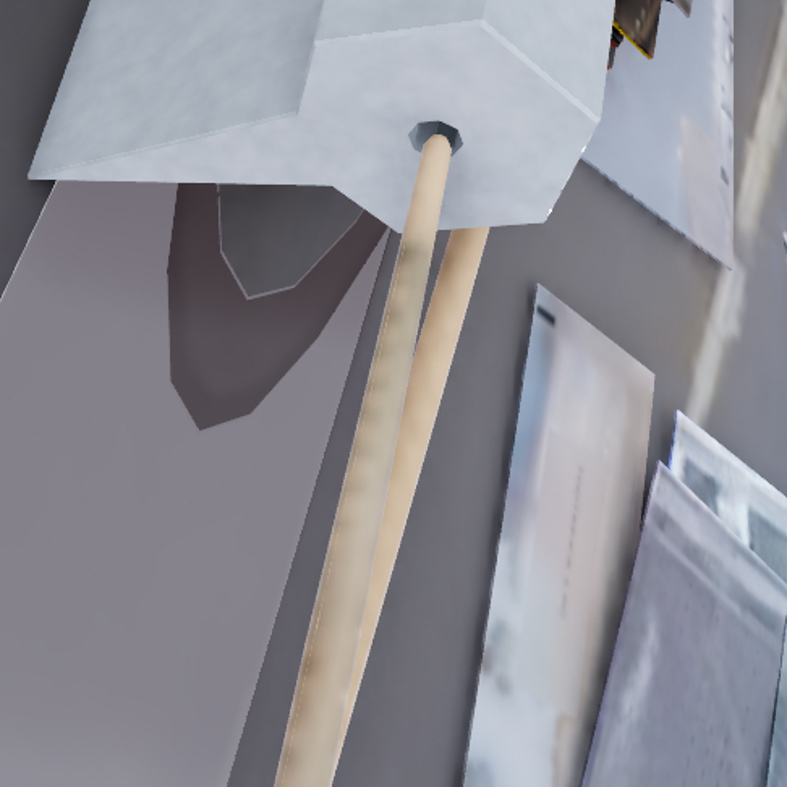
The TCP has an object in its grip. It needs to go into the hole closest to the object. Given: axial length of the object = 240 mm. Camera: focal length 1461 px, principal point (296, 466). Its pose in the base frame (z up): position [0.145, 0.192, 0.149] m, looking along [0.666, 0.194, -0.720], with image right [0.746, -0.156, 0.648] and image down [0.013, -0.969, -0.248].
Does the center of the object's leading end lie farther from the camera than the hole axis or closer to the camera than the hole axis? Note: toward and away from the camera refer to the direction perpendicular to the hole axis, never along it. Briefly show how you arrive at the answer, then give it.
Leading end at (439, 139), hole at (435, 139)
Gap along the axis ≈ 2.0 mm
Pushed straight in, it lands at (441, 126)
Its miss has a component of 14.4 px closer to the camera
Scale that way ≈ 6.0 px/mm
Offset = 14.4 / 6.0 = 2.4 mm
Final answer: Closer
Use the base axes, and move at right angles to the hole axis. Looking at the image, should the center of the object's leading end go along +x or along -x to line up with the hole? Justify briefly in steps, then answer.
Move right ≈ -0.4 mm, along [0.70, -0.34, 0.63]
Move farther from the camera ≈ 2.4 mm, along [0.56, -0.28, -0.78]
x: -0.4 × 0.7 + 2.4 × 0.56 = 1.1 mm
Final answer: +x
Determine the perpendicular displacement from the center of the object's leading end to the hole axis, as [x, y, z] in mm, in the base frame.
[1.1, -0.5, -2.1]
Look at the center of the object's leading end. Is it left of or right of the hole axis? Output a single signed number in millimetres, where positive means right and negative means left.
0.4
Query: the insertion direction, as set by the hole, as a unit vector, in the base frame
[0.44, 0.90, 0.00]
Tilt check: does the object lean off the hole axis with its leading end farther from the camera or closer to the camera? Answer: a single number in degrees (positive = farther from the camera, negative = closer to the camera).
-8
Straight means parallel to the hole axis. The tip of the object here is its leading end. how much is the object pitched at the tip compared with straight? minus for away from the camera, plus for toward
+8°
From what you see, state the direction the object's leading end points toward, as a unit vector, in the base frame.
[0.38, 0.92, 0.11]
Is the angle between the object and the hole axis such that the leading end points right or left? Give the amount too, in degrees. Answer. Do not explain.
1 degree right
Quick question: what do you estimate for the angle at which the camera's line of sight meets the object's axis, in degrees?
56
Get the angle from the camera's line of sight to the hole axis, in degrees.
49
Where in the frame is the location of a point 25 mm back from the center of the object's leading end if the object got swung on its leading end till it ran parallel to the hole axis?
(404, 321)
